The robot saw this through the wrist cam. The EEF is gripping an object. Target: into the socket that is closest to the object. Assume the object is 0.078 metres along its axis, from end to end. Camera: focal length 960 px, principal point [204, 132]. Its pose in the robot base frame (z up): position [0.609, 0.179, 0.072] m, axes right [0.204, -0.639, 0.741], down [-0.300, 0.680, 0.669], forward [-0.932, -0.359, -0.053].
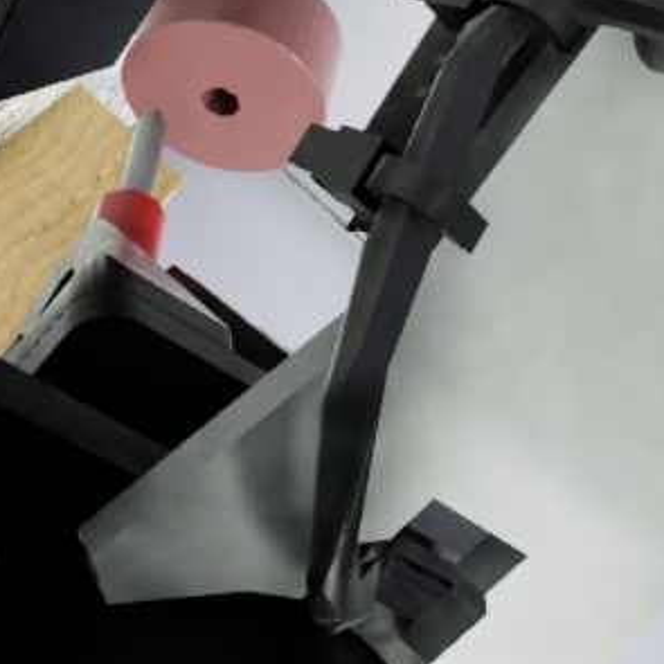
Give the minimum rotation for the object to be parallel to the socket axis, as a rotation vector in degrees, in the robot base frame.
[-6, -2, 11]
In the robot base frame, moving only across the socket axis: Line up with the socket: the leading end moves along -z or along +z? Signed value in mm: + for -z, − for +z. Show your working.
Move right ≈ 14.1 mm, along [0.05, -0.34, 0.94]
Move to the far side ≈ -1.5 mm, along [-0.94, 0.30, 0.16]
z: 14.1 × 0.94 + -1.5 × 0.16 = 13.0 mm
=> -13.0
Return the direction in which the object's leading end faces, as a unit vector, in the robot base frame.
[-0.51, -0.77, -0.38]
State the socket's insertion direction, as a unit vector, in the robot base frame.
[-0.34, -0.89, -0.31]
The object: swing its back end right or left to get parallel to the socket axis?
left
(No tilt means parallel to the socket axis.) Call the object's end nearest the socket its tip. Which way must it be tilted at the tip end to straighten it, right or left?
right
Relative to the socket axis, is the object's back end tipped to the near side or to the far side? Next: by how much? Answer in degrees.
11° to the near side
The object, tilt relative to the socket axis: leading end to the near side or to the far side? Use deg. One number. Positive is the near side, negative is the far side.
-11
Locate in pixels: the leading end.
[155, 113]
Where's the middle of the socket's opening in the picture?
[220, 102]
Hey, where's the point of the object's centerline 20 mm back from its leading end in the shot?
[142, 166]
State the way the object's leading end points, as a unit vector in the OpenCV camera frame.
[0.11, -0.63, 0.77]
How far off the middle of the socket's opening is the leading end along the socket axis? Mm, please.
10.4 mm
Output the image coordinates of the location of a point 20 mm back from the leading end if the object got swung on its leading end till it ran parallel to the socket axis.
[129, 172]
